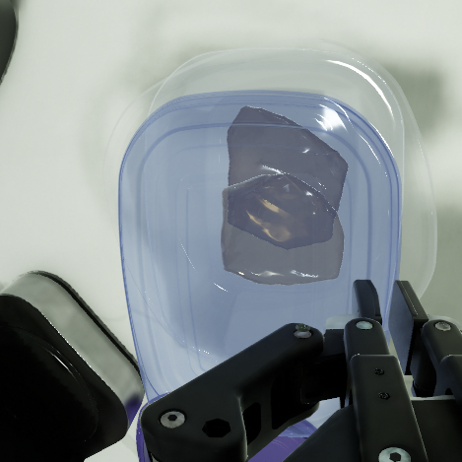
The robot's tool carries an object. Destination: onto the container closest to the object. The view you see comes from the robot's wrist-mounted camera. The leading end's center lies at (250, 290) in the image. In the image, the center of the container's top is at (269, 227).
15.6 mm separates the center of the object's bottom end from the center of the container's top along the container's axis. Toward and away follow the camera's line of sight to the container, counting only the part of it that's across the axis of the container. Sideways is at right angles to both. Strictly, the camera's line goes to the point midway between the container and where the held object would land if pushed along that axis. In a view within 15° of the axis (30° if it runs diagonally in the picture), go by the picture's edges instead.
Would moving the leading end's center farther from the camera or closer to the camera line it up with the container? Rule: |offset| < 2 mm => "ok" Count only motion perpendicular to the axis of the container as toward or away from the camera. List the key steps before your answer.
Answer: Leading end at (250, 290), container at (269, 227)
Gap along the axis ≈ 15.6 mm
Pushed straight on, it lands at (255, 275)
Its miss has a component of 50.2 px farther from the camera
Scale that way ≈ 2.08 px/mm
Offset = 50.2 / 2.08 = 24.1 mm
Answer: Closer
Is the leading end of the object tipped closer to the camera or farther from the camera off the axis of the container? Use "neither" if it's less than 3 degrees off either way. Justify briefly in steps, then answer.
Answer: Leading end at (250, 290)
10 mm back along its center line: (245, 300)
If it were straight, that would be at (247, 300)
The difference has a component of 0.1 px closer to the camera
At about 2.18 px/mm, that's 0.1 / 2.18 = 0.0 mm
Its rear end leans asin(0.0 / 10) = 0° that way
Answer: neither
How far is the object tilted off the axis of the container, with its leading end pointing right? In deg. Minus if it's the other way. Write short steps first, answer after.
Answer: Leading end at (250, 290)
10 mm back along its center line: (245, 300)
If it were straight, that would be at (247, 300)
The difference has a component of 1.9 px left
At about 2.48 px/mm, that's 1.9 / 2.48 = 0.8 mm
Its rear end leans asin(0.8 / 10) = 5° that way, so its leading end points right
Answer: 5
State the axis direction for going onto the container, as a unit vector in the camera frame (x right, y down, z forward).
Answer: [0.01, -0.36, 0.93]
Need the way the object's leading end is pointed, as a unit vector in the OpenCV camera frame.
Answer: [0.08, -0.33, 0.94]
